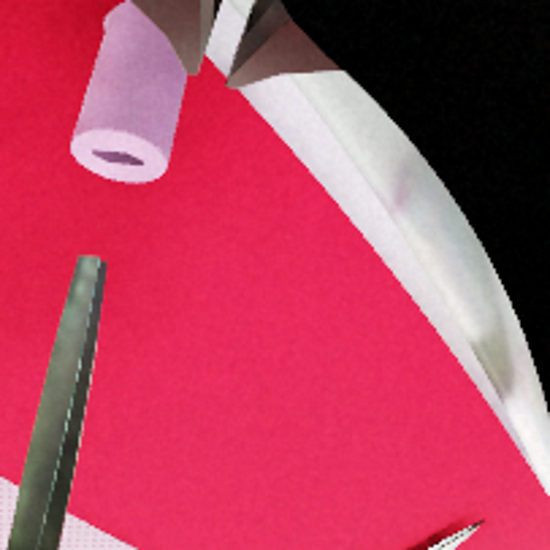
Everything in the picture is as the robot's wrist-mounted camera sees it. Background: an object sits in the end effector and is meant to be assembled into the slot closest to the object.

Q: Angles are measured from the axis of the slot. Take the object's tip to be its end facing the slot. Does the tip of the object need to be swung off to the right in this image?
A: Yes.

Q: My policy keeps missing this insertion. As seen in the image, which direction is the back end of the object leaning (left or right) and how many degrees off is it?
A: Right, 2 degrees

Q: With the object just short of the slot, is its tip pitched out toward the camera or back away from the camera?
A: Back away from the camera

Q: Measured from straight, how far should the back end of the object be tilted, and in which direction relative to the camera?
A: 14°, away from the camera

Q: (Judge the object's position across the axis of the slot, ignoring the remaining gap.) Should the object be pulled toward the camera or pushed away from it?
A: pulled

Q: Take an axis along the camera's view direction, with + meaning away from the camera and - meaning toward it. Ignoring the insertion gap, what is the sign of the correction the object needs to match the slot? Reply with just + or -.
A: -
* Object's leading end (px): (93, 258)
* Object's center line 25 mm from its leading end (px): (72, 357)
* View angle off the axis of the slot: 61 degrees
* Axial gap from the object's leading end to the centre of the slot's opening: 24 mm
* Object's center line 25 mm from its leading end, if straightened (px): (65, 364)
